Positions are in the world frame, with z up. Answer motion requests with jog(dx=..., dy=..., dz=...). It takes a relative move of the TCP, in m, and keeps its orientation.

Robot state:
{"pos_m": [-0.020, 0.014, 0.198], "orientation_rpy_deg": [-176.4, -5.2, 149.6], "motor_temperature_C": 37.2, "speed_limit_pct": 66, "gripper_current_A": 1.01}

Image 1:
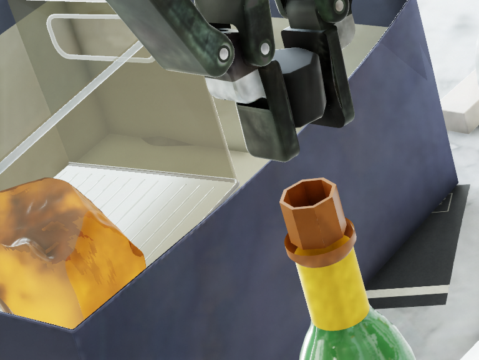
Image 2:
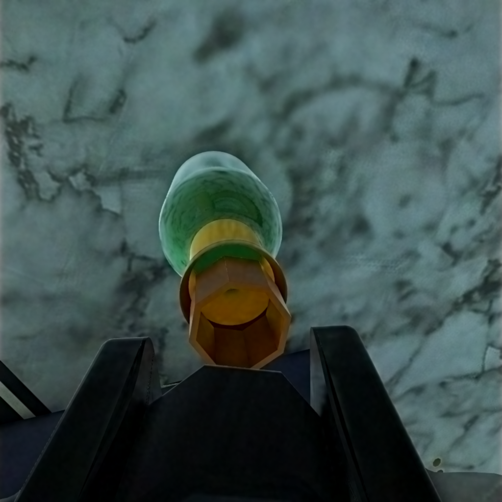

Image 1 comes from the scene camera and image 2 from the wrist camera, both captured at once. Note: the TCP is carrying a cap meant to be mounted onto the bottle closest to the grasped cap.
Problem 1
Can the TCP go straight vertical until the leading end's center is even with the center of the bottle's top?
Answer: jog(dx=0.000, dy=0.000, dz=-0.031)
